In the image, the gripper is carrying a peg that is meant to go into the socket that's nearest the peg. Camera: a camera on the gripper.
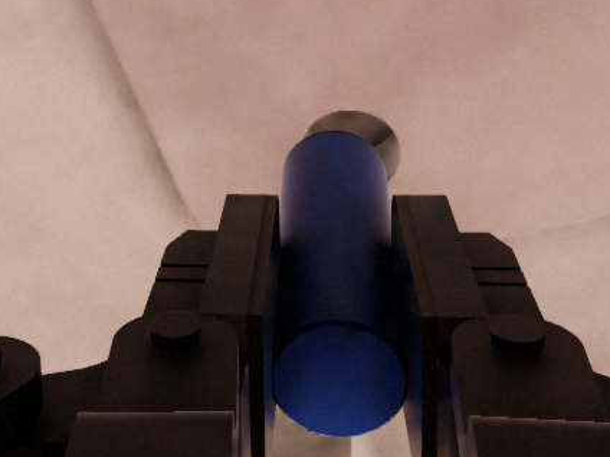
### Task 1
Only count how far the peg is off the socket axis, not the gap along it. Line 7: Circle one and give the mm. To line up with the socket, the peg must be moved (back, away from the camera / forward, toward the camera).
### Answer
Back, away from the camera, 8 mm
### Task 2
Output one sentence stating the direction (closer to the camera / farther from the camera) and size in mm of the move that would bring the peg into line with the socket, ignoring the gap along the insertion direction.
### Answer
Move it 8 mm farther from the camera.
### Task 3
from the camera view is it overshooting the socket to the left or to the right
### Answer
to the left
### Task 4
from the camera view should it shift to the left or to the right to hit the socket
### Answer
to the right
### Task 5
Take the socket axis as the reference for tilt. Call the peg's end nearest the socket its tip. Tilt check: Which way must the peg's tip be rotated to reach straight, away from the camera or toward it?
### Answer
The tip must be rotated 7° toward the camera.
